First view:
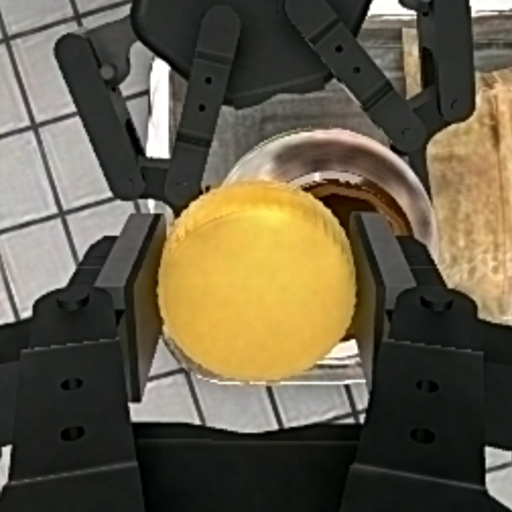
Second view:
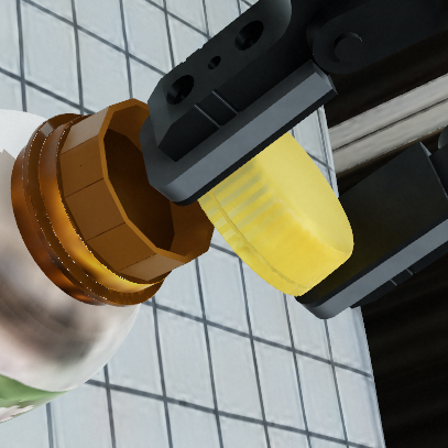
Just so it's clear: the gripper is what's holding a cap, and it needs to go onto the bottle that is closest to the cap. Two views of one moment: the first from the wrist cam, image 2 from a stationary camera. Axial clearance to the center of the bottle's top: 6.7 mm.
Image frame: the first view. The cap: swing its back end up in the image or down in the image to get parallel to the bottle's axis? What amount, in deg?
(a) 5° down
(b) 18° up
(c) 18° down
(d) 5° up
b
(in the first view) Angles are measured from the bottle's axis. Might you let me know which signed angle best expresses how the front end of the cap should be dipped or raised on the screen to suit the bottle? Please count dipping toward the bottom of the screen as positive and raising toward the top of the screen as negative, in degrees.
+18°
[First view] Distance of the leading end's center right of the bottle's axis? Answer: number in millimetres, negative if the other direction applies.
-17.4
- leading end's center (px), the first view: (256, 268)
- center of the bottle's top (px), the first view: (337, 264)
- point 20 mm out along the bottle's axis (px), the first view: (347, 279)
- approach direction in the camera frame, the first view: [0.03, -0.03, 1.00]
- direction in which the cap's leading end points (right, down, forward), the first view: [0.03, -0.34, 0.94]
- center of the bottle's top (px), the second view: (160, 179)
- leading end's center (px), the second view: (243, 214)
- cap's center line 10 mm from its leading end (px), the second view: (282, 184)
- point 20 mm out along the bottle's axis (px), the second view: (241, 139)
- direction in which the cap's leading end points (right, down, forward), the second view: [-0.78, 0.57, 0.26]
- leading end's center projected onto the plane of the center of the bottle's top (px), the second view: (217, 226)
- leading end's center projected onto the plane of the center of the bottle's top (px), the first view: (257, 264)
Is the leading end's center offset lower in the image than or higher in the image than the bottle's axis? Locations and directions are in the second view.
lower
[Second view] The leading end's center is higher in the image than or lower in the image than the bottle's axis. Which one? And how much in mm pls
lower, 13.0 mm
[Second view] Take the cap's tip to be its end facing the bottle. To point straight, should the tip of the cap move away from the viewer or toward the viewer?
away
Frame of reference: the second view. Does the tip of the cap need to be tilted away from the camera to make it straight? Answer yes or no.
yes
